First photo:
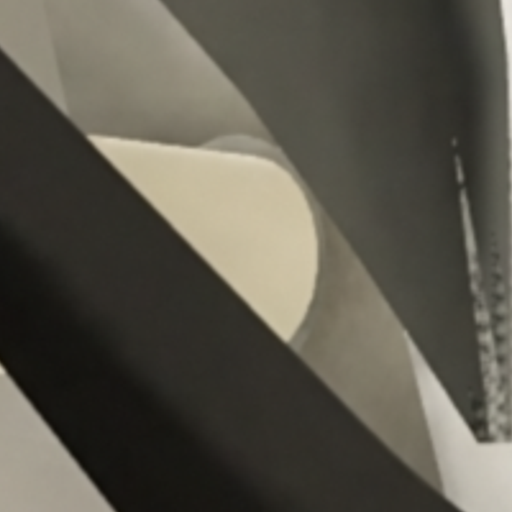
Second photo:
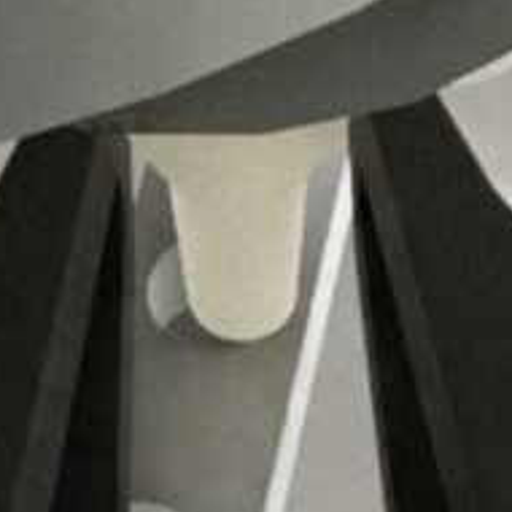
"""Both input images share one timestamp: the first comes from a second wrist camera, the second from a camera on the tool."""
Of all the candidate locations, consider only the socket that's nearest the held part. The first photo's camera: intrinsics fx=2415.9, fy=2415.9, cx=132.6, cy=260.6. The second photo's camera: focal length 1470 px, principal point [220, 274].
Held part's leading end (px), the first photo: [246, 259]
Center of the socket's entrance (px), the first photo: [235, 259]
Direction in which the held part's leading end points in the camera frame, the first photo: [0.77, 0.03, 0.63]
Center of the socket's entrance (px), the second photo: [212, 291]
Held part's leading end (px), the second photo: [242, 294]
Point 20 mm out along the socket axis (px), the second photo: [209, 201]
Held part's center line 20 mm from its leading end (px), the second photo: [238, 191]
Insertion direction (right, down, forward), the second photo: [0.01, 0.47, 0.88]
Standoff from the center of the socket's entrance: 3.0 mm
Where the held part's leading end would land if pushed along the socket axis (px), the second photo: [242, 306]
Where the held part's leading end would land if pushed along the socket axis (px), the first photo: [282, 258]

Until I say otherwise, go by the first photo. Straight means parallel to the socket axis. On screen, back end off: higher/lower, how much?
Higher, 3°

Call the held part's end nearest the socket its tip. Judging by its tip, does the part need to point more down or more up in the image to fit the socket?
up

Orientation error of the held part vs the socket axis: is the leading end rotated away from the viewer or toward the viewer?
Toward

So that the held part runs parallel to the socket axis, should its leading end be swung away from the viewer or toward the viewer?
Away

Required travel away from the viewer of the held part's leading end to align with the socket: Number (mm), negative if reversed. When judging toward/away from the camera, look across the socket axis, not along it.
4.0

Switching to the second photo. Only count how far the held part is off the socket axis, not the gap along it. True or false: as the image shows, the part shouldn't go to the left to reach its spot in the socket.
False

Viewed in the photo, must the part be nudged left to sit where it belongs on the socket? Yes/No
Yes
